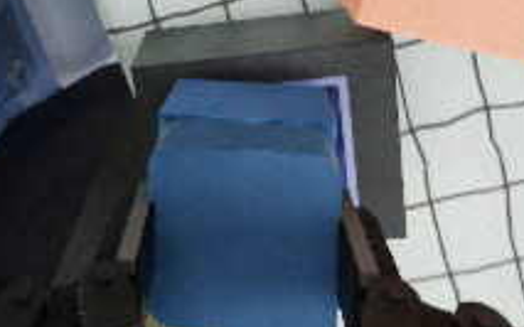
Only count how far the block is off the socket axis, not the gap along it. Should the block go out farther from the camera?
Yes
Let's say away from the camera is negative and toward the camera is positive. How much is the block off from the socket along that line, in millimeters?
+10 mm
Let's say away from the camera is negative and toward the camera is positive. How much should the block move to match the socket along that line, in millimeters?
-10 mm
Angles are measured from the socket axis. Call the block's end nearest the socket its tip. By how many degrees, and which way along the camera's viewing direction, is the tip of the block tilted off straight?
10° away from the camera
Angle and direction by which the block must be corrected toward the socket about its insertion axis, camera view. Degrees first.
8° counterclockwise
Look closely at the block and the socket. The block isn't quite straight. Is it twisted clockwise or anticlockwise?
clockwise
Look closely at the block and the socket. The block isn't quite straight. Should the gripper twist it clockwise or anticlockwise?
anticlockwise
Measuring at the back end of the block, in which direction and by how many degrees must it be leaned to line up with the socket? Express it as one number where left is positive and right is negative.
-4°
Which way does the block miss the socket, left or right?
left
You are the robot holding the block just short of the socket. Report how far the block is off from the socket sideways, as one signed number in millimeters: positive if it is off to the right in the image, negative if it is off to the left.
-9 mm
